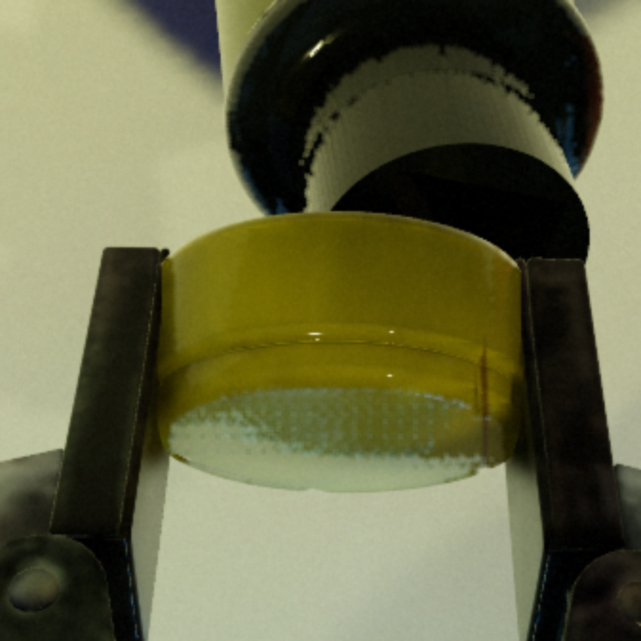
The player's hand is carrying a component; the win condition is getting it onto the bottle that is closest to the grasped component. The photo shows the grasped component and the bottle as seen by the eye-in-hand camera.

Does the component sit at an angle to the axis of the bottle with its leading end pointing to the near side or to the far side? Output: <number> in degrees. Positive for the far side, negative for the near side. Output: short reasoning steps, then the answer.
If it were straight, the component would be seen about 42° from end-on
It's seen about 67° from end-on
Its back end leans 67 - 42 = 25° to the far side, so its leading end points to the near side
Answer: -25
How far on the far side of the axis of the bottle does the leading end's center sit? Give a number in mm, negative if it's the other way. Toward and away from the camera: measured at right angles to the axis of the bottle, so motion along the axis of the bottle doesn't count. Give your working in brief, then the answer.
Leading end at (339, 289), bottle at (451, 255)
Gap along the axis ≈ 10.4 mm
Pushed straight on, it lands at (329, 229)
Its miss has a component of 50.8 px to the near side
Scale that way ≈ 6.65 px/mm
Offset = 50.8 / 6.65 = 7.6 mm
Answer: -7.6
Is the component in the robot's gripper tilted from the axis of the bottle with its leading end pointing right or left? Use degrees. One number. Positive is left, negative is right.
-11
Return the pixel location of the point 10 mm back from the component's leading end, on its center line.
(338, 378)
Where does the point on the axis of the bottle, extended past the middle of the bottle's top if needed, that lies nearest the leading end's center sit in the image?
(466, 316)
